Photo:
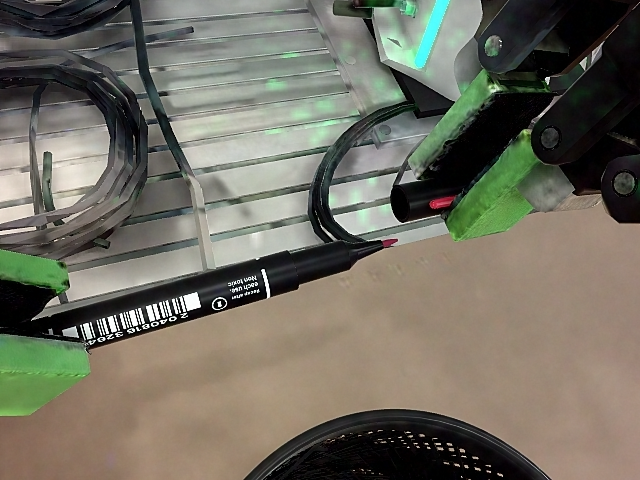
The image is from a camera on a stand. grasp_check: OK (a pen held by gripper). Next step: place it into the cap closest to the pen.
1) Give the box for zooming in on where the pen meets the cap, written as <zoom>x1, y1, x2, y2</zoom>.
<zoom>280, 120, 460, 300</zoom>
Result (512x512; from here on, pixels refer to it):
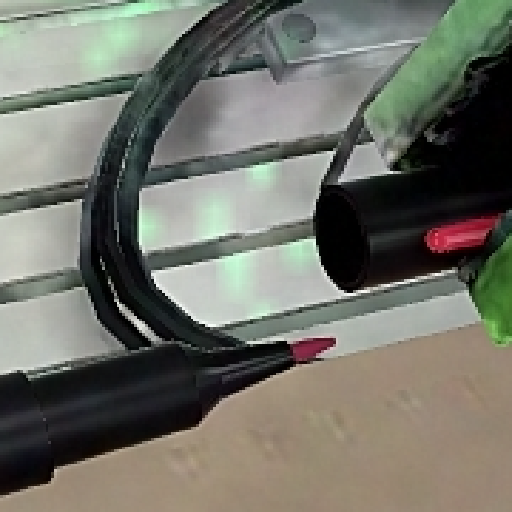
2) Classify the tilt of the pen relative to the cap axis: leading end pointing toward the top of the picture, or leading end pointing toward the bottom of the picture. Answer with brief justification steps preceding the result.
Leading end at (335, 340)
30 mm back along its center line: (44, 423)
If it were straight, that would be at (47, 407)
The difference has a component of 16.3 px toward the bottom of the picture
At about 10.89 px/mm, that's 16.3 / 10.89 = 1.5 mm
Its tail end leans asin(1.5 / 30) = 3° that way, so its leading end points toward the top of the picture
Answer: Up
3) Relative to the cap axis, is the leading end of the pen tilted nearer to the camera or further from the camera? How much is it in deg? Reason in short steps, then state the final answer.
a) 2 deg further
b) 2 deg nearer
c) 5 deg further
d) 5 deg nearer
If it were straight, the pen would be seen about 63° from end-on
It's seen about 68° from end-on
Its tail end leans 68 - 63 = 5° further from the camera, so its leading end points nearer to the camera
Answer: d
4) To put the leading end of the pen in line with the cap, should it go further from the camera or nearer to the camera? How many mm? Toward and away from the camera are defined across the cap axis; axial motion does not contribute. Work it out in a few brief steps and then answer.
Leading end at (335, 340), cap at (340, 238)
Gap along the axis ≈ 2.9 mm
Pushed straight in, it lands at (361, 334)
Its miss has a component of 0.4 px nearer to the camera
Scale that way ≈ 4.84 px/mm
Offset = 0.4 / 4.84 = 0.1 mm
Answer: Further, 0.1 mm
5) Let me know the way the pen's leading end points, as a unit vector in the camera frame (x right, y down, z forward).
[0.93, -0.26, 0.25]
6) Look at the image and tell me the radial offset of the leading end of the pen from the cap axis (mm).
9.6 mm
